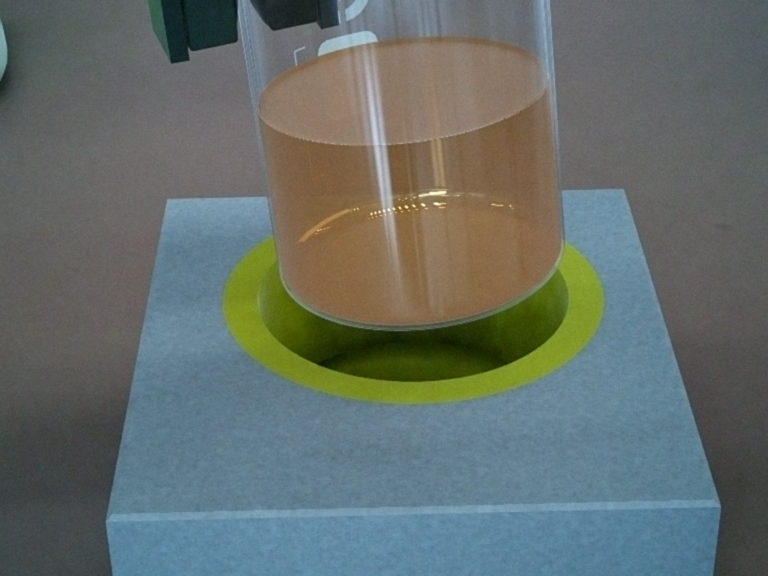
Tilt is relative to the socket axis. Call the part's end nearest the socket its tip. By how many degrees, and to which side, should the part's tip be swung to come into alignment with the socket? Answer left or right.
6 degrees, left

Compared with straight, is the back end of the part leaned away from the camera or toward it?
Away from the camera

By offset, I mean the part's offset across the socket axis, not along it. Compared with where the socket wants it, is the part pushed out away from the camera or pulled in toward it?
Pushed out

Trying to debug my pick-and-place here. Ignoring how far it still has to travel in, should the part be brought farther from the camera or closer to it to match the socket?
Closer

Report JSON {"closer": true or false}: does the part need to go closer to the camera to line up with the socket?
{"closer": true}

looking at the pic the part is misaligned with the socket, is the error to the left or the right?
to the right

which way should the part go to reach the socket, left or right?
left
